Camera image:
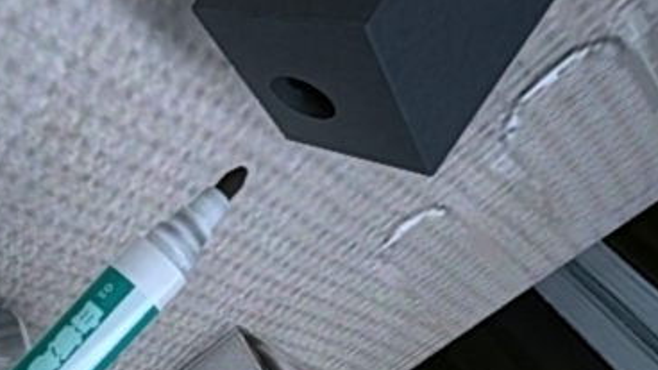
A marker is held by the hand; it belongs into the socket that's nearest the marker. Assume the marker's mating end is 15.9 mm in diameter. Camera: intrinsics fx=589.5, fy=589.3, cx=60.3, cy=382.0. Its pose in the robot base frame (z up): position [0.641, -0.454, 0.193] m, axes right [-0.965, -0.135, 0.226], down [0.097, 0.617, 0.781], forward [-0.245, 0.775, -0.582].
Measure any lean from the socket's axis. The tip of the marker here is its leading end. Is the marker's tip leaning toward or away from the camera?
It's leaning away from the camera.
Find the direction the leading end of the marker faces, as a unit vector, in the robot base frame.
[-0.70, -0.63, -0.35]
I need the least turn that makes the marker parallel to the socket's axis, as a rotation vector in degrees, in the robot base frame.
[1, -7, 11]
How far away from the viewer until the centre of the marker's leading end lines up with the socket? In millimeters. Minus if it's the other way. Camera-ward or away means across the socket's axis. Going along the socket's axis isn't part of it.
8.5
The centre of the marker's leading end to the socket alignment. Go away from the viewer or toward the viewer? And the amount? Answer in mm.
Away, 8.5 mm
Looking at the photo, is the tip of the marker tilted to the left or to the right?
To the right.
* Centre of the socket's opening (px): [302, 98]
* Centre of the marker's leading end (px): [245, 168]
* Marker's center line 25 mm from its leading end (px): [166, 253]
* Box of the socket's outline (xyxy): [269, 76, 335, 119]
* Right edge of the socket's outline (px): [334, 115]
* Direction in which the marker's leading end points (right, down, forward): [0.68, -0.73, -0.11]
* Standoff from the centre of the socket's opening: 21.1 mm
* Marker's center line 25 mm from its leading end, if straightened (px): [184, 267]
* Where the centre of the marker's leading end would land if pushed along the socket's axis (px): [300, 78]
